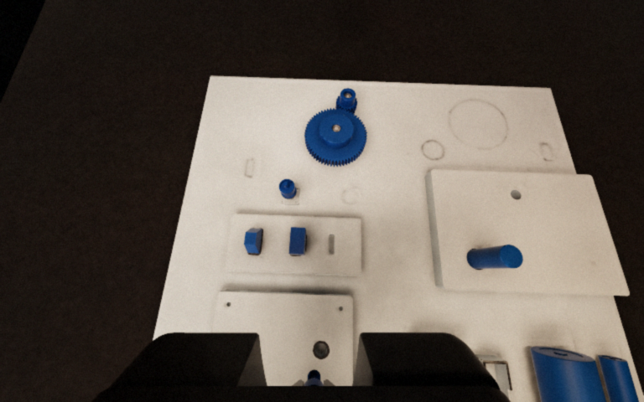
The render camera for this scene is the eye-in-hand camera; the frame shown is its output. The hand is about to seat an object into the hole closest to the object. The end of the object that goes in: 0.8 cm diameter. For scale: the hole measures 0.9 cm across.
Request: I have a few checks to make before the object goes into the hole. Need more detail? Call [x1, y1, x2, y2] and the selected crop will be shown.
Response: [270, 302, 370, 402]
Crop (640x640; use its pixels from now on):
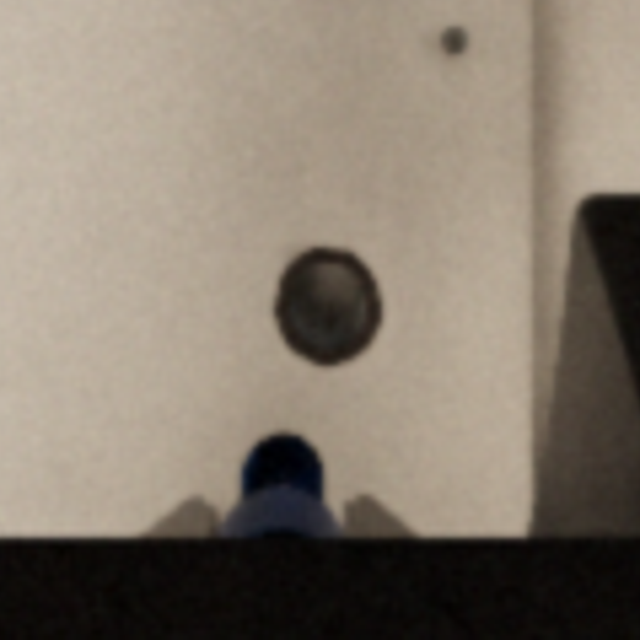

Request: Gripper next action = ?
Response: Move the object 4.5 mm right and 5.8 mm to the near side. Then slide it straight in.
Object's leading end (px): (282, 478)
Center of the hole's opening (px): (328, 306)
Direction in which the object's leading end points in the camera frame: [-0.02, 0.27, 0.96]
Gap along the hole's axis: 31.6 mm
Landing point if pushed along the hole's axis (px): (288, 361)
